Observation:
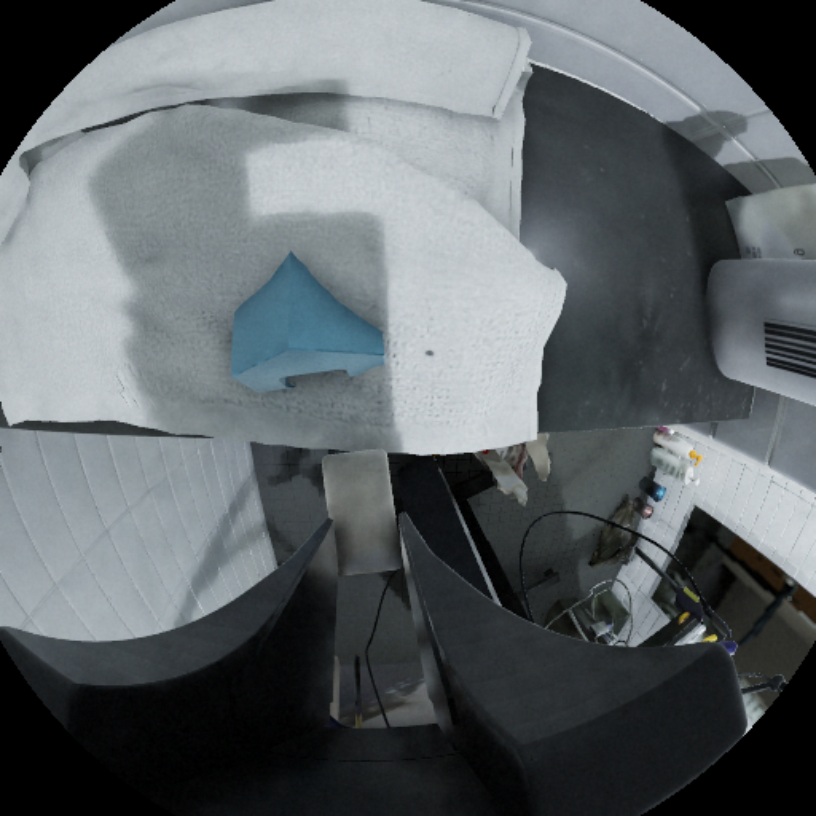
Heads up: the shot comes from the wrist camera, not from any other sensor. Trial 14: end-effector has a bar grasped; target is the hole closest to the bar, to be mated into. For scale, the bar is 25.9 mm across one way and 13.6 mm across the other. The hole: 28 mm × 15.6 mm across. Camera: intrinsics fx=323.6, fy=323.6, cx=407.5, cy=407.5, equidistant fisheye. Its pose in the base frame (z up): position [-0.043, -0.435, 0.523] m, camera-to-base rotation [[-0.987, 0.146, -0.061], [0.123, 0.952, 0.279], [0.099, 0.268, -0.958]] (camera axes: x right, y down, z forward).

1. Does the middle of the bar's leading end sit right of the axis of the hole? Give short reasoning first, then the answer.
Leading end at (354, 452), hole at (314, 378)
Gap along the axis ≈ 30.4 mm
Pushed straight in, it lands at (346, 379)
Its miss has a component of 32.3 px right
Scale that way ≈ 2.44 px/mm
Offset = 32.3 / 2.44 = 13.2 mm
So: Yes
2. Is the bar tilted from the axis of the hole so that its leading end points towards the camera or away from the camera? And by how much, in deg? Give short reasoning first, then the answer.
If it were straight, the bar would be seen about 86° from end-on
It's seen about 84° from end-on
Its back end leans 86 - 84 = 2° towards the camera, so its leading end points away from the camera
So: Away, 2 degrees
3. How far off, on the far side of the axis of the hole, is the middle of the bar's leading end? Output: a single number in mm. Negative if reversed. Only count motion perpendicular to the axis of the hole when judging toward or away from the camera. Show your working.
Leading end at (354, 452), hole at (314, 378)
Gap along the axis ≈ 30.4 mm
Pushed straight in, it lands at (346, 379)
Its miss has a component of 2.8 px away from the camera
Scale that way ≈ 0.71 px/mm
Offset = 2.8 / 0.71 = 3.9 mm
So: 3.9
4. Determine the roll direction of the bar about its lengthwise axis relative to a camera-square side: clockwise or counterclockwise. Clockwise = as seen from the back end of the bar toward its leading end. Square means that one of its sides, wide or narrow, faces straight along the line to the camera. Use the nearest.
Counterclockwise
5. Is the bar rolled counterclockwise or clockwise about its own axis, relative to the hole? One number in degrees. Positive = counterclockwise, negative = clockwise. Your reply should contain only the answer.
-1
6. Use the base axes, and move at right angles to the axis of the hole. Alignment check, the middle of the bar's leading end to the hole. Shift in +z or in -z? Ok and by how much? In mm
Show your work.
Move right ≈ -13.2 mm, along [-0.98, 0.10, -0.15]
Move away from the camera ≈ -3.9 mm, along [0.18, 0.43, -0.88]
z: -13.2 × -0.15 + -3.9 × -0.88 = 5.4 mm
So: +z, 5.4 mm
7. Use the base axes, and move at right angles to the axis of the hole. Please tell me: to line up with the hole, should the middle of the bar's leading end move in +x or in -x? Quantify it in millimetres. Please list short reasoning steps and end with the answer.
Move right ≈ -13.2 mm, along [-0.98, 0.10, -0.15]
Move away from the camera ≈ -3.9 mm, along [0.18, 0.43, -0.88]
x: -13.2 × -0.98 + -3.9 × 0.18 = 12.2 mm
So: +x, 12.2 mm
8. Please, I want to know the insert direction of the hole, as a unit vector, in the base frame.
[-0.03, -0.90, -0.44]
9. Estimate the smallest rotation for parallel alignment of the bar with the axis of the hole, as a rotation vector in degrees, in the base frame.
[-3, 0, -1]
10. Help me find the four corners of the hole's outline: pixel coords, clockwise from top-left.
(275, 378), (345, 368), (351, 379), (287, 388)
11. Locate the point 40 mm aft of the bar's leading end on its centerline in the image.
(368, 551)
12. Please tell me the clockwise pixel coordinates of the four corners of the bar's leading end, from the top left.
(320, 454), (384, 446), (384, 450), (327, 457)
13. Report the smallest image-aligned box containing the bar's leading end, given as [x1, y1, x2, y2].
[320, 446, 384, 457]
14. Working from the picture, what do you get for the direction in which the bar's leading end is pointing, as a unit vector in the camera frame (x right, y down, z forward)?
[-0.15, -0.96, 0.22]
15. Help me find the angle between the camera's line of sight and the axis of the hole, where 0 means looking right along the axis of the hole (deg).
73 degrees
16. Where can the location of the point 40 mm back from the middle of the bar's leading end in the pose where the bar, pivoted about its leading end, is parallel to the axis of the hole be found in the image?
(367, 550)
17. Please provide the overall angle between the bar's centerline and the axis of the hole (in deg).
3 degrees
